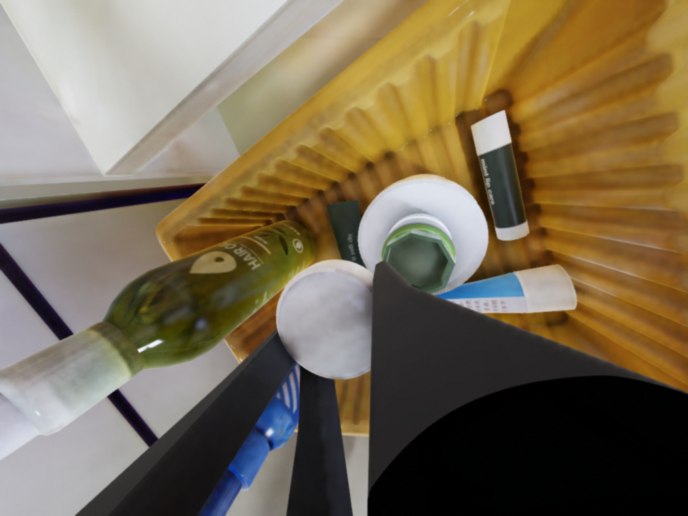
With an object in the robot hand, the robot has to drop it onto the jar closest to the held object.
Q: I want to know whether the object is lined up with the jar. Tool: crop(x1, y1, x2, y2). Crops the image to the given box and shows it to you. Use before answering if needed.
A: crop(230, 160, 500, 430)
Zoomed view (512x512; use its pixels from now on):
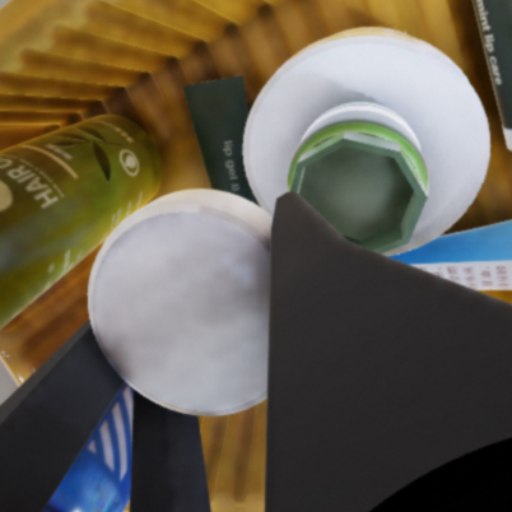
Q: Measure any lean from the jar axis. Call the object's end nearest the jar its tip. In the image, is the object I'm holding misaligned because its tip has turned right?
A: No
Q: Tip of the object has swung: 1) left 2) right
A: 1
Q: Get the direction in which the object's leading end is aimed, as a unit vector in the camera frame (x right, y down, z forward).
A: [0.22, -0.15, 0.97]
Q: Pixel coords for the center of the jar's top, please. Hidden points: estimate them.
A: (352, 203)
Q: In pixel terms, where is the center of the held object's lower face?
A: (205, 287)
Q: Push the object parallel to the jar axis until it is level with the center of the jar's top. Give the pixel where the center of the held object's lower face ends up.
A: (253, 212)
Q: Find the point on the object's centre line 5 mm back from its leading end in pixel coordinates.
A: (197, 300)
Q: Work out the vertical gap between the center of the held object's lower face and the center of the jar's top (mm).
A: 28.6 mm
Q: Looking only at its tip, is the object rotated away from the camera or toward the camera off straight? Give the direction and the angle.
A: Away from the camera, 15°
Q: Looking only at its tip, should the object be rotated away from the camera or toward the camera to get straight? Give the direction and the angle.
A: Toward the camera, 15°
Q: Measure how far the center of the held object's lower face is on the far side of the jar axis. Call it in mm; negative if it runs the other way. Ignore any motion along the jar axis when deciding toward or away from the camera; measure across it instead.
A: 10.4
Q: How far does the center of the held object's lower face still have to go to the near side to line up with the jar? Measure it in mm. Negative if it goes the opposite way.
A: 10.4
